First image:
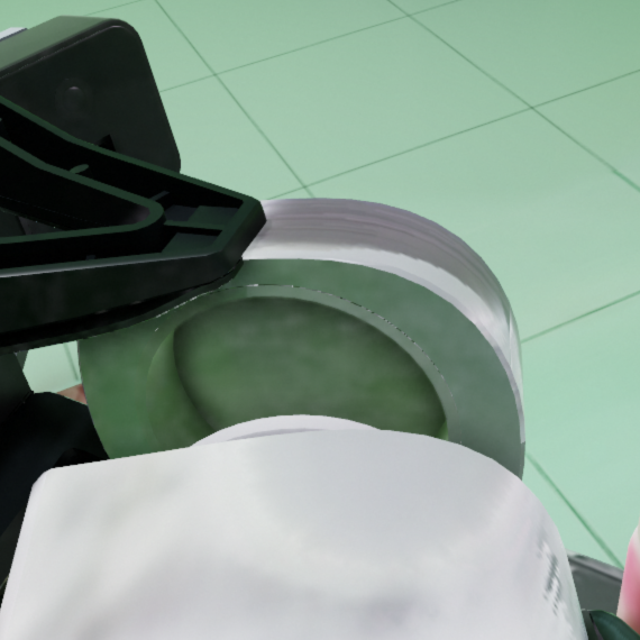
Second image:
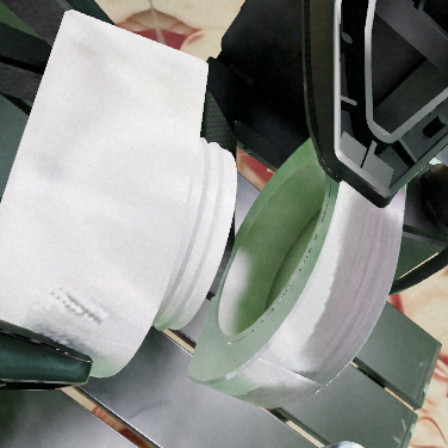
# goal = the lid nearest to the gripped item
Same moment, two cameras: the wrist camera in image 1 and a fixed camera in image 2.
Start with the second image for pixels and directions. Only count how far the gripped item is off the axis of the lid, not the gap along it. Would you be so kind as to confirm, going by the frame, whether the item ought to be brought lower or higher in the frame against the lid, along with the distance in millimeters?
Higher, 5 mm

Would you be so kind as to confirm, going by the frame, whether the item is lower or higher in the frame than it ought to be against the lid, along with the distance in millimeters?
Lower, 5 mm

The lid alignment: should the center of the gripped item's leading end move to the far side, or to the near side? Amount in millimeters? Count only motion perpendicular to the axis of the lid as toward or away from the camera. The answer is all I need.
near side, 2 mm

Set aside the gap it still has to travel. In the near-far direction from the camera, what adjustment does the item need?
Move it nearer the camera.

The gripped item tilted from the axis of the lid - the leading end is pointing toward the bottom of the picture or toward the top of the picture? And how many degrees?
up, 11°

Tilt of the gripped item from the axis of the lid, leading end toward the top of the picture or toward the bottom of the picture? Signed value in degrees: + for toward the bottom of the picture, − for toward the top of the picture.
-11

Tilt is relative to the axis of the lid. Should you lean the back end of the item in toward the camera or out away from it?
away

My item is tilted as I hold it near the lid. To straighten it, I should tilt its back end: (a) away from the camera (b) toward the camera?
a
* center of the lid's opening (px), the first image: (292, 426)
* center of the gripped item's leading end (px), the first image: (300, 533)
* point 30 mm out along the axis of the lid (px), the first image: (224, 637)
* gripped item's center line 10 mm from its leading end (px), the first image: (301, 610)
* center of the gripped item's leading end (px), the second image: (197, 238)
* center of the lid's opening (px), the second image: (267, 246)
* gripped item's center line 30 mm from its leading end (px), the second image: (30, 190)
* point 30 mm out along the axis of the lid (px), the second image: (127, 169)
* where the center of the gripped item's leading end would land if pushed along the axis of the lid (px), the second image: (252, 267)
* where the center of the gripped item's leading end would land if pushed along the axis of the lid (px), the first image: (321, 455)

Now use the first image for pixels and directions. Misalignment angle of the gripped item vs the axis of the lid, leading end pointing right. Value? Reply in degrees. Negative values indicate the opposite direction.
-12

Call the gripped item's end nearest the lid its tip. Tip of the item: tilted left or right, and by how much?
Left by 12°
